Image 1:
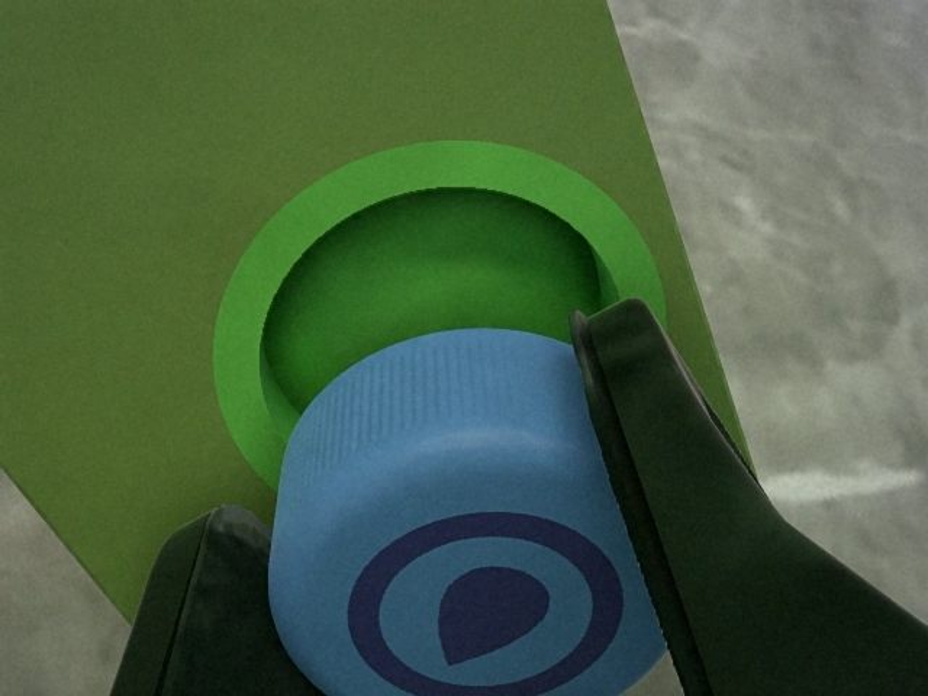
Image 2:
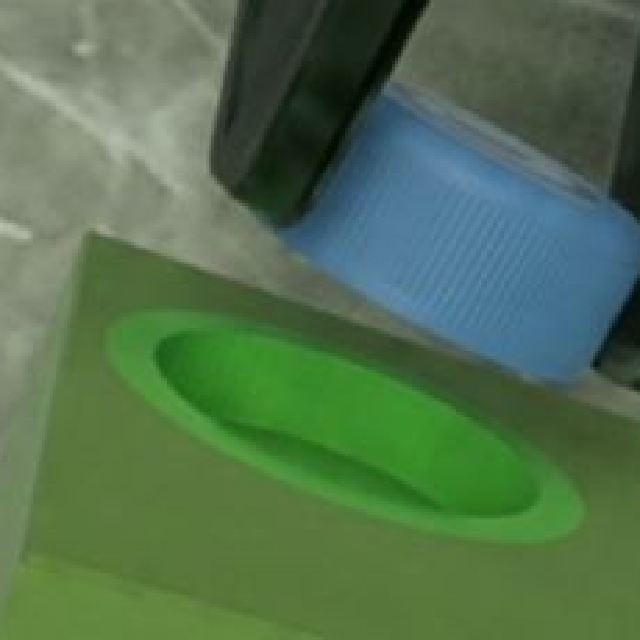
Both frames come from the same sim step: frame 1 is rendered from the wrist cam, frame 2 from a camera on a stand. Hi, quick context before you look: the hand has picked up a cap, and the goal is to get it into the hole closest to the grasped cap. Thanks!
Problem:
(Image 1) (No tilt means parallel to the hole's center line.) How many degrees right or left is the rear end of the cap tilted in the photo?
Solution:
6.7° left.
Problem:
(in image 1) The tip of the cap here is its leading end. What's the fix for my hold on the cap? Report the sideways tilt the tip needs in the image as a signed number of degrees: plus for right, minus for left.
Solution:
-6.7°
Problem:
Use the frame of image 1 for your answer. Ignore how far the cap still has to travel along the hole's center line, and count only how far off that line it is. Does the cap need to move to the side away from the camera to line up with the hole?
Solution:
No
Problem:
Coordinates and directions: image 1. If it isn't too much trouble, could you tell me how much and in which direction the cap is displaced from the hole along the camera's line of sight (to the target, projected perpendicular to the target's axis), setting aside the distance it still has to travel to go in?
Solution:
6.4 mm away from the camera
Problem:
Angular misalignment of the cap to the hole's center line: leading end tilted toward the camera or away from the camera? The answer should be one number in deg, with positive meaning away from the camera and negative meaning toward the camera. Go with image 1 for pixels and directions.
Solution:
-2.9
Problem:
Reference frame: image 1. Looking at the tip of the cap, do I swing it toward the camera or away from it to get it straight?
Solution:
Away
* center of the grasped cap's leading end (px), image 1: (474, 491)
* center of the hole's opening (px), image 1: (446, 362)
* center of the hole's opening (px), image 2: (351, 419)
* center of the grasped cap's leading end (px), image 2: (414, 283)
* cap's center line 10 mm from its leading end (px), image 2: (470, 182)
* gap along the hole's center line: 0.0114 m
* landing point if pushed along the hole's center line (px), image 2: (365, 402)
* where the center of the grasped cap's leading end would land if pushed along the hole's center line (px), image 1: (454, 420)
